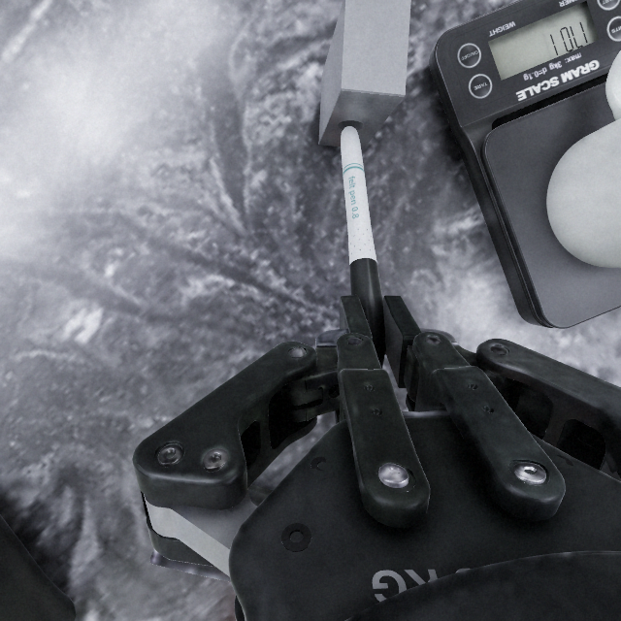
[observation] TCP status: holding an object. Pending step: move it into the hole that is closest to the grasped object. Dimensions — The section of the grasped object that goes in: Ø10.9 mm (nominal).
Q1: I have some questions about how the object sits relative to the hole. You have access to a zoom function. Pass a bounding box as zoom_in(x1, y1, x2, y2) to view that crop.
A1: zoom_in(320, 100, 420, 200)
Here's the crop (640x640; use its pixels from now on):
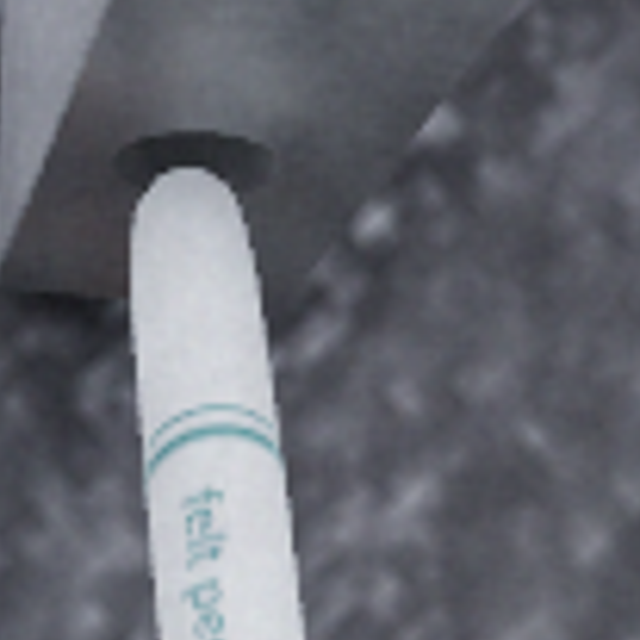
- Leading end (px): [183, 193]
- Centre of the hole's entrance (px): [195, 165]
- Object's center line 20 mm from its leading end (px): [202, 365]
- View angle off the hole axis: 69.6°
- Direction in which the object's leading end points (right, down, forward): [-0.04, -0.90, 0.43]
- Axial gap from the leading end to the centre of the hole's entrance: 3.3 mm
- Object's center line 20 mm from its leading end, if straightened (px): [170, 434]
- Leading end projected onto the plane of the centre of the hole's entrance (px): [185, 153]

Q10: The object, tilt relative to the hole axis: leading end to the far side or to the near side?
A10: Far side

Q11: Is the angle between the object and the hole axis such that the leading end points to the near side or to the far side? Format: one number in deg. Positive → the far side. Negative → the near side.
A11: 30.1

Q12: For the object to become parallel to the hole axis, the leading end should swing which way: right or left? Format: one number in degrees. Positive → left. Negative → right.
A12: -6.7

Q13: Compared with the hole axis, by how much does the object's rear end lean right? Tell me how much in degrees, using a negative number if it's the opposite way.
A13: 6.7

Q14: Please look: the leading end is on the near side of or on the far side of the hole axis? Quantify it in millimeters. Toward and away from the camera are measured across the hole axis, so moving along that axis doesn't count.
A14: Near side, 2.6 mm
